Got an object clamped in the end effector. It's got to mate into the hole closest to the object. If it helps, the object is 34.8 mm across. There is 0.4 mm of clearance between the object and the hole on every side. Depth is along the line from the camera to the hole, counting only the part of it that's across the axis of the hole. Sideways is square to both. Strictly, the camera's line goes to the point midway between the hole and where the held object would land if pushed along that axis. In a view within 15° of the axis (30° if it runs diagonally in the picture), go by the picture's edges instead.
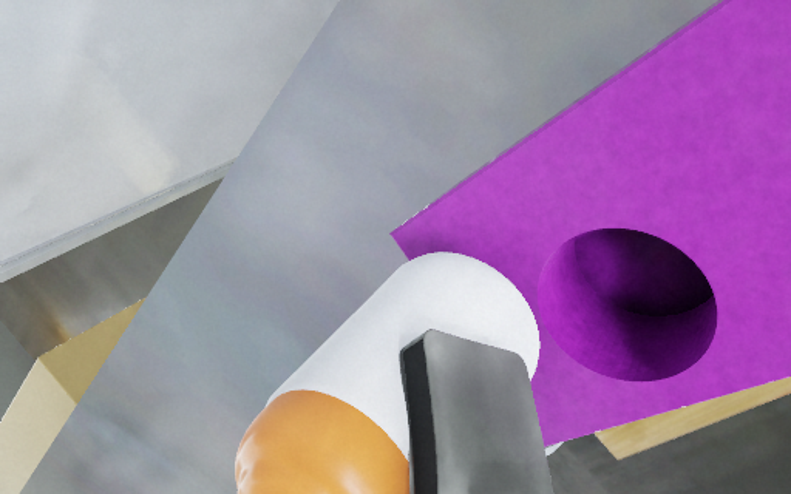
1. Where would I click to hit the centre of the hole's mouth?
[621, 308]

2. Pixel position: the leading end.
[462, 323]

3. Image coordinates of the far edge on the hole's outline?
[578, 362]

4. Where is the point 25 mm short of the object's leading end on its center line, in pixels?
[404, 392]

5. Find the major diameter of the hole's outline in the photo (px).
184 px

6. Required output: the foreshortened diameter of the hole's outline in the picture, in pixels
148 px

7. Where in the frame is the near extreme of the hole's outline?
[670, 243]

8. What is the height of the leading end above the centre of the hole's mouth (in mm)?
16.7 mm

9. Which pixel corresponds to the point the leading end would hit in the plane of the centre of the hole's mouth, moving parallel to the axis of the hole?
[492, 288]

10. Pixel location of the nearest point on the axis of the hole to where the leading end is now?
[601, 349]

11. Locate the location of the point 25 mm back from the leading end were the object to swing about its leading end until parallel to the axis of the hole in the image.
[403, 392]

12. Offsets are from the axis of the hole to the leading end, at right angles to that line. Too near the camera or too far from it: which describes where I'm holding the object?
Too far from it.

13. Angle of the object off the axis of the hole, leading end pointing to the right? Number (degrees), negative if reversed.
0

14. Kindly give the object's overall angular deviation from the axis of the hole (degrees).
1 degree
